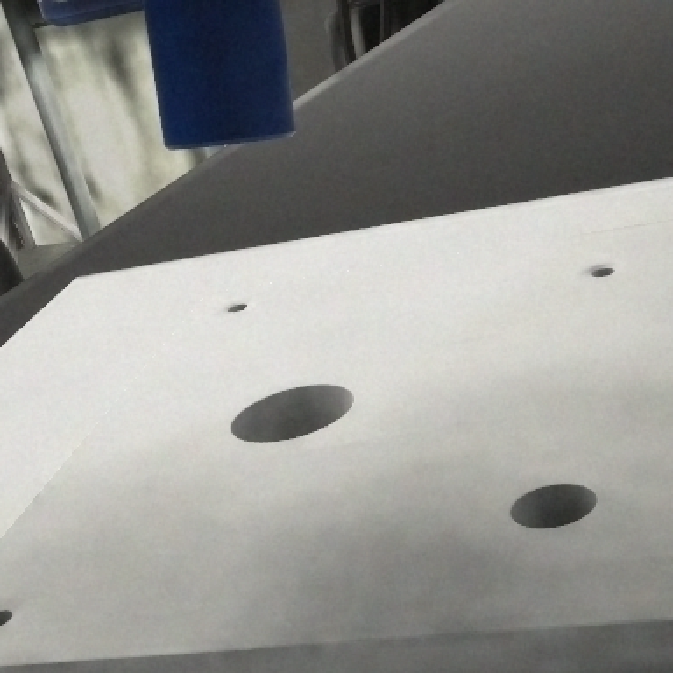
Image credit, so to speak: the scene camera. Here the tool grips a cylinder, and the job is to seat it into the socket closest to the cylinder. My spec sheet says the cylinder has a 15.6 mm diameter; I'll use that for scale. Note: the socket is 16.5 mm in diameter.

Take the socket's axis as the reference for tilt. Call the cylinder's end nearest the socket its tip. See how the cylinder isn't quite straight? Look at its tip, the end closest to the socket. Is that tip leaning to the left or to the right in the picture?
Left
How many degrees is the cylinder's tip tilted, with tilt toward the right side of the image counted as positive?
-9°
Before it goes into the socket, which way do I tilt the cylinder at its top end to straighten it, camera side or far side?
Camera side
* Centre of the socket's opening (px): (292, 411)
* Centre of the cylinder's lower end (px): (230, 143)
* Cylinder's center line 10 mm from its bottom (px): (219, 53)
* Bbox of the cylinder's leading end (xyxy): [165, 135, 296, 150]
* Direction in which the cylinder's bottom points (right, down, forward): [0.10, 0.94, 0.33]
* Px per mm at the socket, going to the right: 7.6
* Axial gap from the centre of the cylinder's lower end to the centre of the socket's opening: 35.5 mm
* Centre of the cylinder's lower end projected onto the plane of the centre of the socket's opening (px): (306, 412)
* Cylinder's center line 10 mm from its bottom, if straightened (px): (206, 56)
